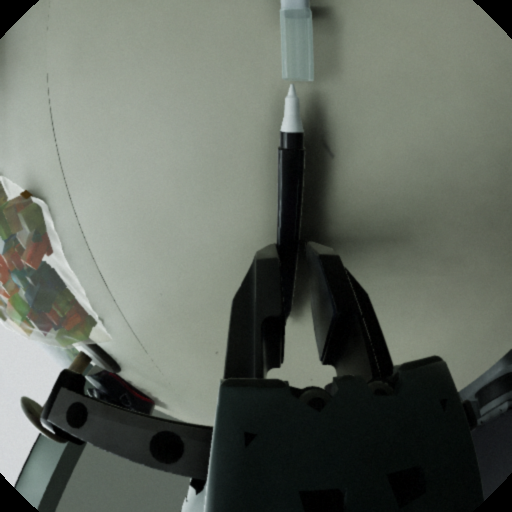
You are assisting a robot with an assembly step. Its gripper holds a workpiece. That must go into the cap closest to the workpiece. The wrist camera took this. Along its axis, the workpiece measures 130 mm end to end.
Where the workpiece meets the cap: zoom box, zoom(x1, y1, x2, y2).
zoom(260, 60, 360, 160)
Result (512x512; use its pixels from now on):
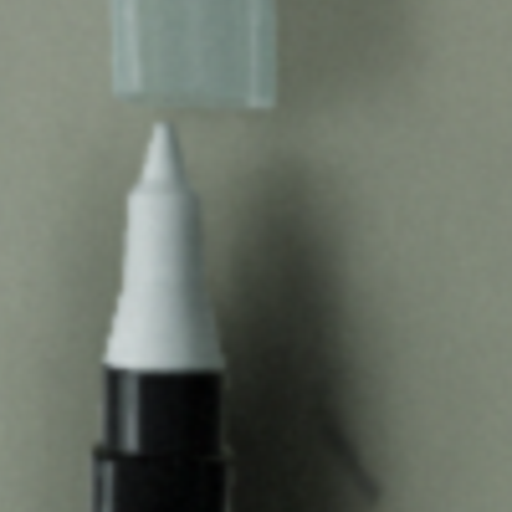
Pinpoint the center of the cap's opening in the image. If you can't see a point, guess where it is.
(196, 100)
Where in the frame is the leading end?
(165, 120)
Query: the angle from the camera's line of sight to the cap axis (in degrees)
84°
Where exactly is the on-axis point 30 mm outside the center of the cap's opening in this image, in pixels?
(192, 510)
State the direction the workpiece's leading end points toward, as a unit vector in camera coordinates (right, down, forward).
[-0.03, -0.79, -0.61]
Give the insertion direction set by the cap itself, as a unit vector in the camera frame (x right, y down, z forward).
[-0.04, -0.79, -0.61]
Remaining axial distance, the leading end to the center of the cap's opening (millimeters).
1.7 mm
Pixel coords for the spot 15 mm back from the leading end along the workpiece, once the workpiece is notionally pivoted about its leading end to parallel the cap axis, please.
(165, 331)
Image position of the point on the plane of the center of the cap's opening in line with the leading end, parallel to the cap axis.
(164, 97)
